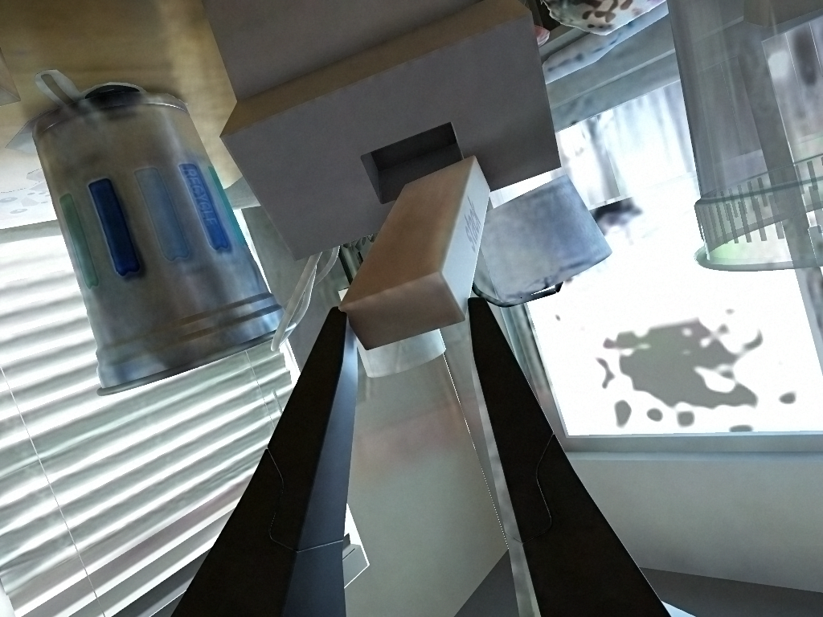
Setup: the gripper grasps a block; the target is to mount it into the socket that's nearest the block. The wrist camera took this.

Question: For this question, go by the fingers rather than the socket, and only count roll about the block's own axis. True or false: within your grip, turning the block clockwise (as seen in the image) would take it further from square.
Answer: False

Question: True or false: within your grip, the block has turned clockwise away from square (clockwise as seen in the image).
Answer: False

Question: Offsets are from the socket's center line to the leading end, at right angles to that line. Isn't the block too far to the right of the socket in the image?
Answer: Yes

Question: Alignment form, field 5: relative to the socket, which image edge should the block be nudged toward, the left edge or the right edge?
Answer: Left edge

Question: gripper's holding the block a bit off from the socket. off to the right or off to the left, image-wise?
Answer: to the right

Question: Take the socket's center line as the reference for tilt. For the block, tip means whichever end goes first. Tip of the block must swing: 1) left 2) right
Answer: 1

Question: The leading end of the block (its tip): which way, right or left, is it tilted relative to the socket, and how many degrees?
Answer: Right, 14°

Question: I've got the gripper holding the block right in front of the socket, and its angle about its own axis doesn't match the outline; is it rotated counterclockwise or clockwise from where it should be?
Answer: It's rotated 8° counterclockwise from where it should be.

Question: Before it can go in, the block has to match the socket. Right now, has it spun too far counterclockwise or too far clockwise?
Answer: counterclockwise

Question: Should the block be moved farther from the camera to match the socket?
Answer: No

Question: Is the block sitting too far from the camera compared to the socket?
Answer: Yes

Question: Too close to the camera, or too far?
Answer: Too far.

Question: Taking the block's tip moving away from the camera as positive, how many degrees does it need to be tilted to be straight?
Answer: -9°
